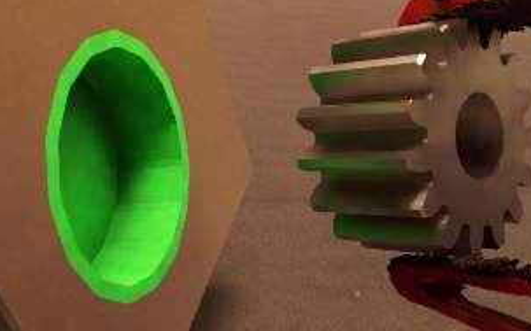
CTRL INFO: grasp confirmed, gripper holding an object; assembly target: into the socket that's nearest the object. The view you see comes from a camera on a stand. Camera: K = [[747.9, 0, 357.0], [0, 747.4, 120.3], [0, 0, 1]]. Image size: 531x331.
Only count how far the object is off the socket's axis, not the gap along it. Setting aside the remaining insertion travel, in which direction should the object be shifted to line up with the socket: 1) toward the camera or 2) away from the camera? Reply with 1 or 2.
1

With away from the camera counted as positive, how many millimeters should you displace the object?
-20.5 mm

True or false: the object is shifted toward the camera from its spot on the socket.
False

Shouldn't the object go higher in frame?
No

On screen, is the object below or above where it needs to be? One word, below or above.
above

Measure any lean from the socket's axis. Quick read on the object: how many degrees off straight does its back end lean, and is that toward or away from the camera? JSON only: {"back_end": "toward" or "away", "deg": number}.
{"back_end": "toward", "deg": 29}

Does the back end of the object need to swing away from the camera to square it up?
Yes

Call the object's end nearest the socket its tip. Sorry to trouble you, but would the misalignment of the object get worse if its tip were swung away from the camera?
Yes

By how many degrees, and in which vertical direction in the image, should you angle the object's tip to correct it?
2° down

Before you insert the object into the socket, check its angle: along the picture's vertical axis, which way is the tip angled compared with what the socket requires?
Up
